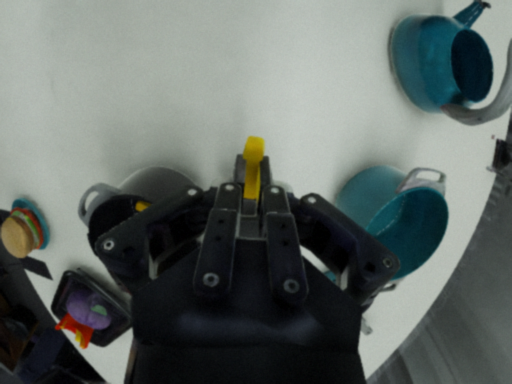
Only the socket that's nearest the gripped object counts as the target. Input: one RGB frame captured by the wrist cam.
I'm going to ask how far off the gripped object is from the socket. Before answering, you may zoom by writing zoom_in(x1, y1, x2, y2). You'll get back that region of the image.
zoom_in(200, 120, 310, 230)
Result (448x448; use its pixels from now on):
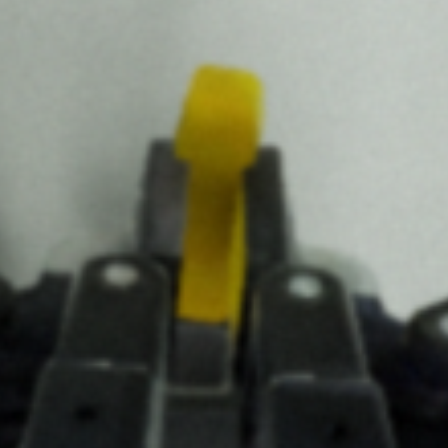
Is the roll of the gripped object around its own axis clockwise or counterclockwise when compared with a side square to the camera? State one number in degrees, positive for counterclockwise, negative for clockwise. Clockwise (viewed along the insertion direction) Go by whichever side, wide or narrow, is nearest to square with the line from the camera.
-6
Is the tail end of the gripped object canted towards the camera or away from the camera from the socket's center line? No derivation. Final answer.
towards
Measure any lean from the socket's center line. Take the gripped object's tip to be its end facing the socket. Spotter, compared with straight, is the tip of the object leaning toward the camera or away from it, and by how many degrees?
Away from the camera, 2°
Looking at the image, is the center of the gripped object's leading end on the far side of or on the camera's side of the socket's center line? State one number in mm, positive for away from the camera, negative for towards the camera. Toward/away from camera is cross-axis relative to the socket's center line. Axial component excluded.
+0.3
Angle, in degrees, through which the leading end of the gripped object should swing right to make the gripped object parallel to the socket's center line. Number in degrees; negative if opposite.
+1
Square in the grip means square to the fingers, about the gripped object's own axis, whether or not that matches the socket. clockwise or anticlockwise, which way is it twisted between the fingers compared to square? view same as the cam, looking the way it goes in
clockwise
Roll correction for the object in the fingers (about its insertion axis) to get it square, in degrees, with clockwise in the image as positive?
-8°
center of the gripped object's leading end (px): (201, 304)
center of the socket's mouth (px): (189, 358)
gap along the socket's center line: 16.9 mm
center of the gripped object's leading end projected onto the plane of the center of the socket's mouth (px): (198, 357)
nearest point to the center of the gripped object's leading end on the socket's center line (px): (192, 304)
